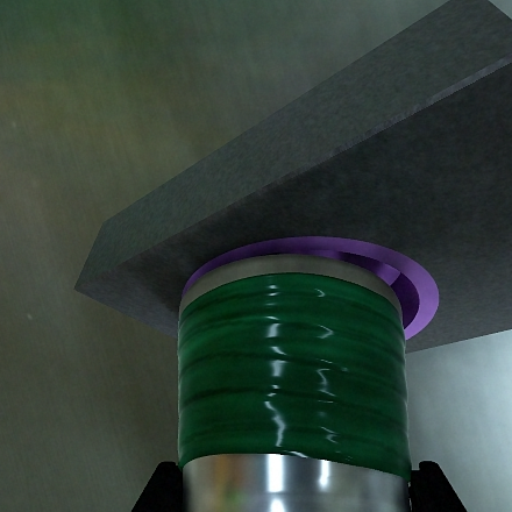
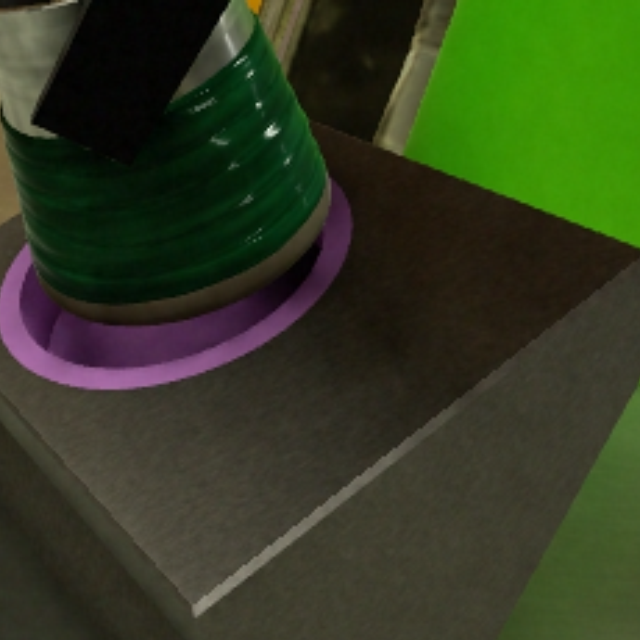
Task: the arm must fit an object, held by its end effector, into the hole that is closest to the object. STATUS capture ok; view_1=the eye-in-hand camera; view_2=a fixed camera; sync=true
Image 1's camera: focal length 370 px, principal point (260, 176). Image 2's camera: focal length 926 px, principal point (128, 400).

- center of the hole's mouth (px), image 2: (165, 255)
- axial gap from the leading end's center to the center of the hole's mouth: 0.0027 m
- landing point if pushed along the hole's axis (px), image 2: (183, 235)
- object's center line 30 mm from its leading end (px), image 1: (291, 454)
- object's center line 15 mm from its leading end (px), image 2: (157, 157)

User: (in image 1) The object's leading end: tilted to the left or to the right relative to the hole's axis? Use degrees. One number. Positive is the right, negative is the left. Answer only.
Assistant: 0
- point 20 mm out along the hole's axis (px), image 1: (311, 393)

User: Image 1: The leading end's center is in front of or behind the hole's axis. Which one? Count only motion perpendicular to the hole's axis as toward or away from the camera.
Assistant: in front

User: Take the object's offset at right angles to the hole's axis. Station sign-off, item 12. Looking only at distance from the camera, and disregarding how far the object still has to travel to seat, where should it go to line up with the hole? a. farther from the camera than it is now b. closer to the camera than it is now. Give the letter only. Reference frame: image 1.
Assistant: a
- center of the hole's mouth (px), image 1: (306, 313)
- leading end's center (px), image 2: (179, 224)

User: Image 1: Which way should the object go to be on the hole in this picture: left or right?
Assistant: right

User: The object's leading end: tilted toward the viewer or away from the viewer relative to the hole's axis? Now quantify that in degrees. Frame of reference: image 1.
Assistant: away, 1°

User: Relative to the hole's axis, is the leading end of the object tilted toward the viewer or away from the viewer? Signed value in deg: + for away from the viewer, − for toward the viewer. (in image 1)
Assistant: 1
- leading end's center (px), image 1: (288, 317)
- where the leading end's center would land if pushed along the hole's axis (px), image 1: (288, 307)

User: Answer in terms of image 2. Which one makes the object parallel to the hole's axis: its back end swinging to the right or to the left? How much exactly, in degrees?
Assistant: left, 1°
